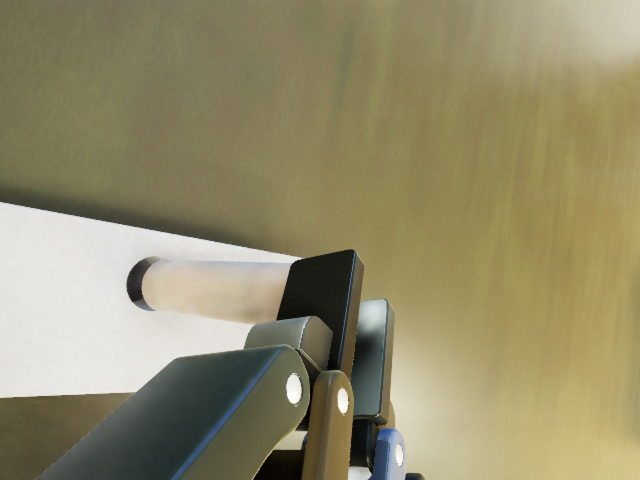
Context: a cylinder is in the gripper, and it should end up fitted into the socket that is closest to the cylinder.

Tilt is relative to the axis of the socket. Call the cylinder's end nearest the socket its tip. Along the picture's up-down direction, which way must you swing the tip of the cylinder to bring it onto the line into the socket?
Upward

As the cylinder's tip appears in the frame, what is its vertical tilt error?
Tip tilted down

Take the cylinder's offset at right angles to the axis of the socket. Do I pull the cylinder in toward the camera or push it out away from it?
Pull it in toward the camera, 3.3 mm.

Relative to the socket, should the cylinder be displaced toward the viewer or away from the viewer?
Toward the viewer

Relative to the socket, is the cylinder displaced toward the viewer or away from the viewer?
Away from the viewer

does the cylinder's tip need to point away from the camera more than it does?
yes
